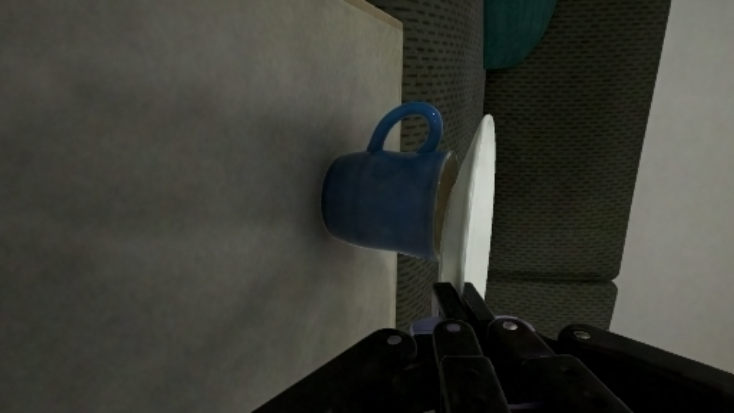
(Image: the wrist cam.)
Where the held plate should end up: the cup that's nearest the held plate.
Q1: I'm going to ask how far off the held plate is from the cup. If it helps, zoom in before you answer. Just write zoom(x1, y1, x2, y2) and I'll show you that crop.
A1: zoom(230, 43, 600, 413)
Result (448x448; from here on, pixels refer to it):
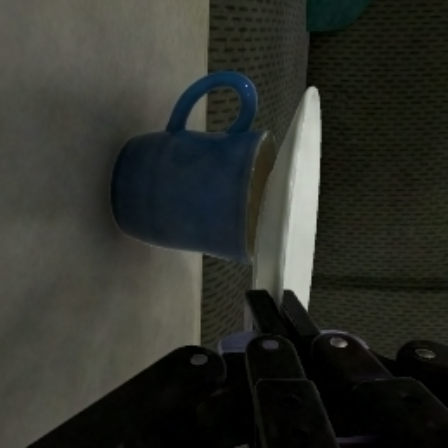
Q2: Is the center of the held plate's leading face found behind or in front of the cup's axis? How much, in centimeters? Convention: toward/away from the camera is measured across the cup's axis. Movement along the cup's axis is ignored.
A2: Can't tell exactly from this view: probably between 1.80 cm in front and 0.00 cm. I'd look again from closer, or from another side.
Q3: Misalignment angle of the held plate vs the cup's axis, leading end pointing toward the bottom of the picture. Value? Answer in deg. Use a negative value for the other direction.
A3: 1
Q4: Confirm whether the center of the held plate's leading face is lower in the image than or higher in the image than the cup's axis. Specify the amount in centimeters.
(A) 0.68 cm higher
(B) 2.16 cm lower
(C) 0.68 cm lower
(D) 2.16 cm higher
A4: B
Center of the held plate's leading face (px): (267, 246)
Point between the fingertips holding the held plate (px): (267, 316)
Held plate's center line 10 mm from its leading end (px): (290, 249)
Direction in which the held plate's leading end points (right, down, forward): [-0.93, -0.08, 0.35]
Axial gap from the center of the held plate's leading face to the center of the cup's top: 0.49 cm
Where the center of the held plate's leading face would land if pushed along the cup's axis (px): (256, 245)
